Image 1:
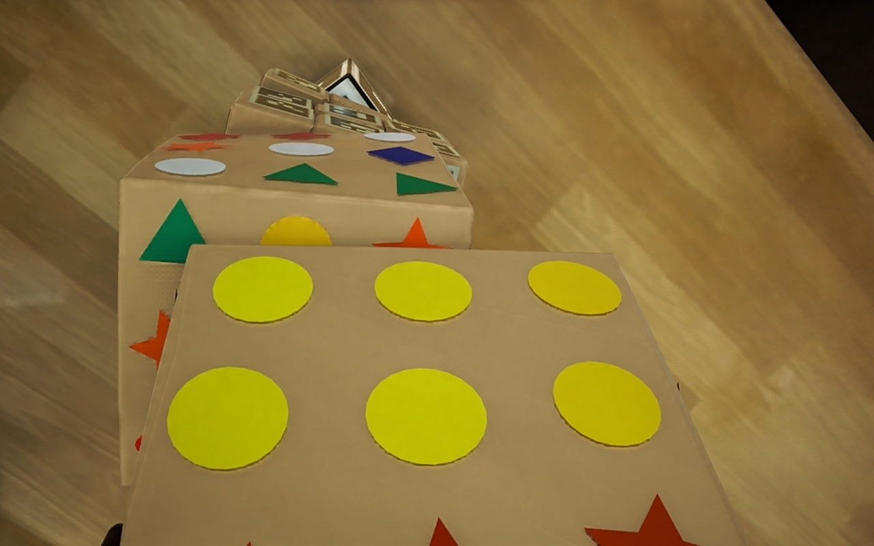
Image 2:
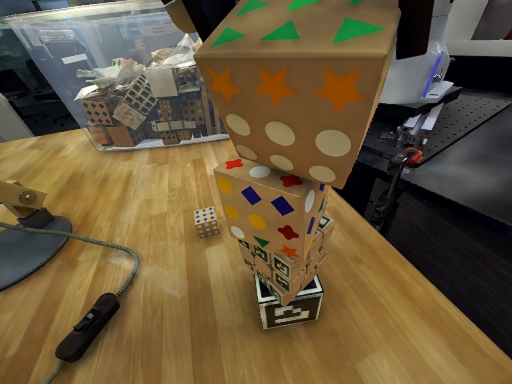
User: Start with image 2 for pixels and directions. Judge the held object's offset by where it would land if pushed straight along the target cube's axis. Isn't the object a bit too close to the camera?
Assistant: Yes
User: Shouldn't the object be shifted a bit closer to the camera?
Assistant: No
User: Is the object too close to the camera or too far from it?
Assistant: Too close
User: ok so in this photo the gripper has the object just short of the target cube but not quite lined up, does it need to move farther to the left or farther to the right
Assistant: farther to the left
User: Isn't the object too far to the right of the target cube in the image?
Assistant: Yes
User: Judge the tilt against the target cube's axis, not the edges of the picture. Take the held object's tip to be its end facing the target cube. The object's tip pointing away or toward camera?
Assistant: away
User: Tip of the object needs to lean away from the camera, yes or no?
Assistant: No
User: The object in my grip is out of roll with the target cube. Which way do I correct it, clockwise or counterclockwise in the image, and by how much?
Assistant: Clockwise, by 1.7°.
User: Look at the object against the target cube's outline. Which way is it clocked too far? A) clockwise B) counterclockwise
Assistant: B
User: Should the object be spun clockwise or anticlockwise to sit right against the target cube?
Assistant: clockwise
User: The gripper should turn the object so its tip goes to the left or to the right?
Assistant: So the tip goes to the left.
